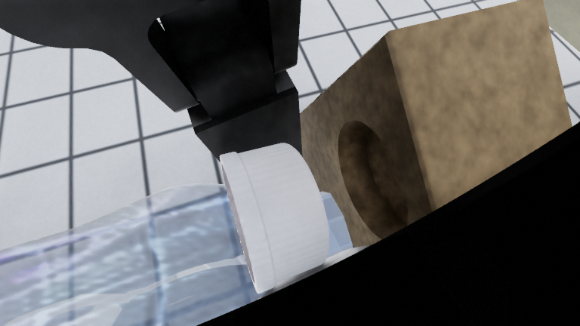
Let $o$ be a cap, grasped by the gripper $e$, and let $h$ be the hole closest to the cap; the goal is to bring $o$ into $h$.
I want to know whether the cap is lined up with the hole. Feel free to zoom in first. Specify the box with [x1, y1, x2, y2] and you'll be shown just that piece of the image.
[210, 36, 500, 326]
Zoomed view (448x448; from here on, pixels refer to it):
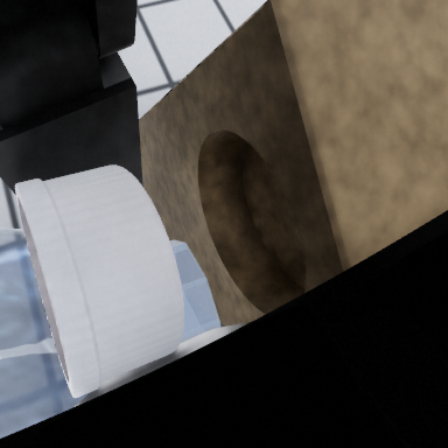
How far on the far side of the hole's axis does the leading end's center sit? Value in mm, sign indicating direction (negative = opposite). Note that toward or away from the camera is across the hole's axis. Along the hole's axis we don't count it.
2
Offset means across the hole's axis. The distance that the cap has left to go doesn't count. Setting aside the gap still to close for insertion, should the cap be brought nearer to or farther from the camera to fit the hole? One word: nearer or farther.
nearer
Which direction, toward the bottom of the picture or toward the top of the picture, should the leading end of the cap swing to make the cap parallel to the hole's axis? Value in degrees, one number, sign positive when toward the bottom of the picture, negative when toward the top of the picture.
-1
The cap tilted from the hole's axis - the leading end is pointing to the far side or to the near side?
Far side
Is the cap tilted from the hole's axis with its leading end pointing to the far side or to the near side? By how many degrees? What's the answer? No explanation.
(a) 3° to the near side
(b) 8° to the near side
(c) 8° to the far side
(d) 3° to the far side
c
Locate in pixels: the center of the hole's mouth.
(240, 224)
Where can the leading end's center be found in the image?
(140, 255)
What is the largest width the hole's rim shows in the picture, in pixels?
202
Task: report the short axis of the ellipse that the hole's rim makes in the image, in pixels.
84
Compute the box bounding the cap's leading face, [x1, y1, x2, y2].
[107, 163, 189, 350]
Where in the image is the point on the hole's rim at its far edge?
(210, 234)
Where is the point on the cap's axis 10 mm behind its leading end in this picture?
(82, 273)
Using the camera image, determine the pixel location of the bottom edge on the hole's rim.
(276, 319)
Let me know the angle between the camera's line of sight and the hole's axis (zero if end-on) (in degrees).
66
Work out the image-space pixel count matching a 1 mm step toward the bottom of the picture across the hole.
6.1
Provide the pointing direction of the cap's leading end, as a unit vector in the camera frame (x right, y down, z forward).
[0.92, -0.25, 0.29]
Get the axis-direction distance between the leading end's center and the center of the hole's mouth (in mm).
17
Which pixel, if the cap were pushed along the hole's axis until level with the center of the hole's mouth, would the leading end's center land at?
(235, 223)
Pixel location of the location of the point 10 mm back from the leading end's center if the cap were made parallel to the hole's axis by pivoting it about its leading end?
(82, 274)
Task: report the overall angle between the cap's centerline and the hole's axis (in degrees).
8
